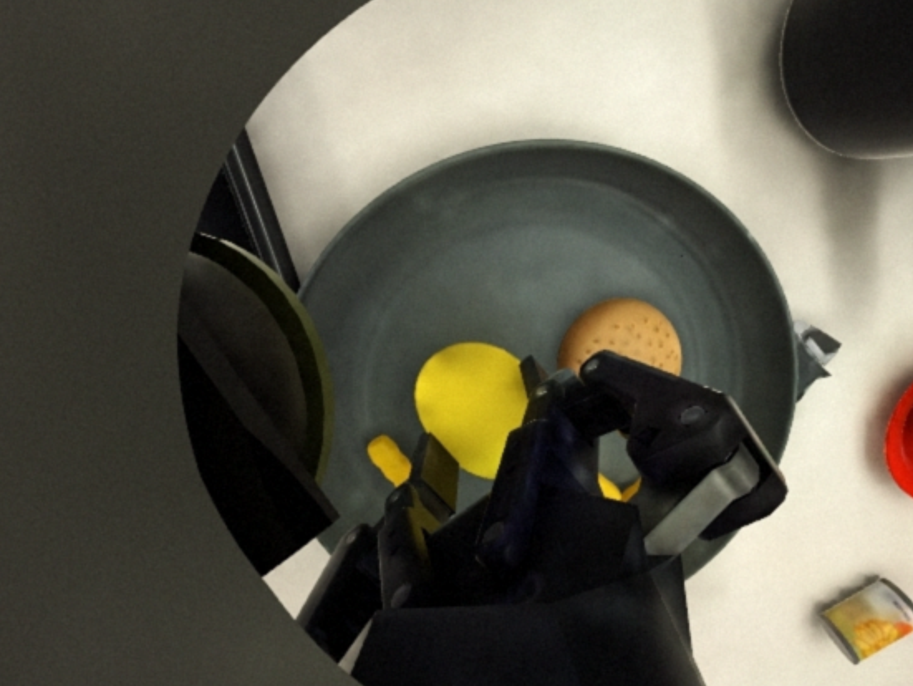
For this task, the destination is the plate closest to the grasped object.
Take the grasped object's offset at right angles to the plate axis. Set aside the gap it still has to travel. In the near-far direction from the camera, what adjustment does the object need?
Move it farther from the camera.
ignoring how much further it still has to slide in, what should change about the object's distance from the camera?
make it farther
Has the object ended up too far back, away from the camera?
No
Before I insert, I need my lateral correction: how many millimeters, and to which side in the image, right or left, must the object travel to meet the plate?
25.4 mm, right
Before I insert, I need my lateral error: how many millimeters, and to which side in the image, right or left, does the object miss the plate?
25.4 mm, left
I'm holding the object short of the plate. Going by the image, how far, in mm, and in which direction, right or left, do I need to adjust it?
25.4 mm, right
